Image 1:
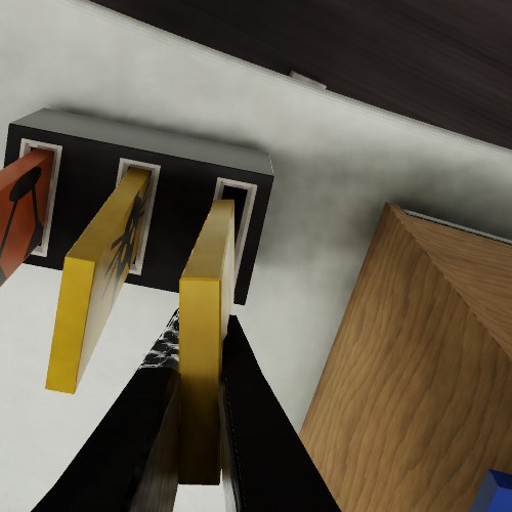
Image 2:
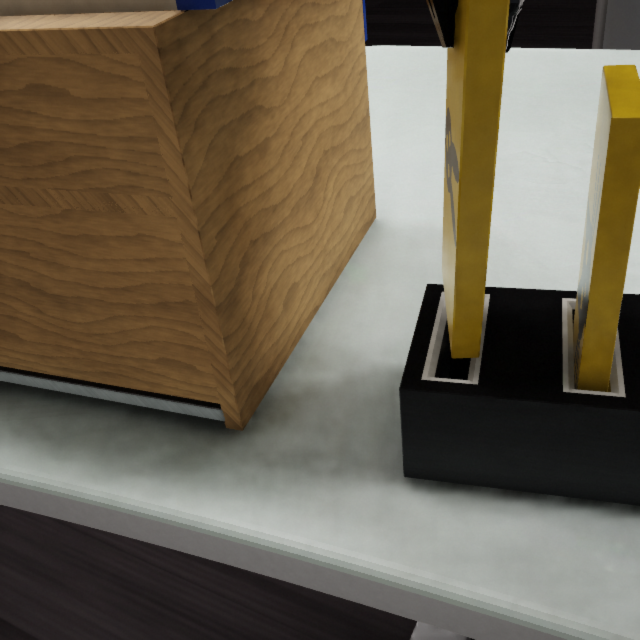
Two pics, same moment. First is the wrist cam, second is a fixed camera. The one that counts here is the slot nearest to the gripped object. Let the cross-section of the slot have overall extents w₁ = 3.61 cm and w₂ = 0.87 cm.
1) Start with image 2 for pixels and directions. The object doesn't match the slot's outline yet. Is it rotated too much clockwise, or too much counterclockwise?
It's rotated too much counterclockwise.
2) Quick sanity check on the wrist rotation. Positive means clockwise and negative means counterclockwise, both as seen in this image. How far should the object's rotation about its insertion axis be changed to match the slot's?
11°
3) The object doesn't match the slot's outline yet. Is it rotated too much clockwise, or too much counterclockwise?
It's rotated too much counterclockwise.
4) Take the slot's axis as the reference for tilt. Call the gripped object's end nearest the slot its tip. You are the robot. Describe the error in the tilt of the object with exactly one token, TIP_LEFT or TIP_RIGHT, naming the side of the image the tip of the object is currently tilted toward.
TIP_LEFT
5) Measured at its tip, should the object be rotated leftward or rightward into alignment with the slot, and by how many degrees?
Rightward, 2°
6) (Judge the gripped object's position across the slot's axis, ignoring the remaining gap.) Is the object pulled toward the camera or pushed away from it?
pushed
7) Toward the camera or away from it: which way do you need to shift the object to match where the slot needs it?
Toward
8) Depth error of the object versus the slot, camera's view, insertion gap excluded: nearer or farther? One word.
farther
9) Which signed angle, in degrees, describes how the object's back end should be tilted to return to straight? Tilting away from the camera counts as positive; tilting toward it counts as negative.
+11°
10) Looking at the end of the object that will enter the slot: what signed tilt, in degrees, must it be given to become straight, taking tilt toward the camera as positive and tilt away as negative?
11°
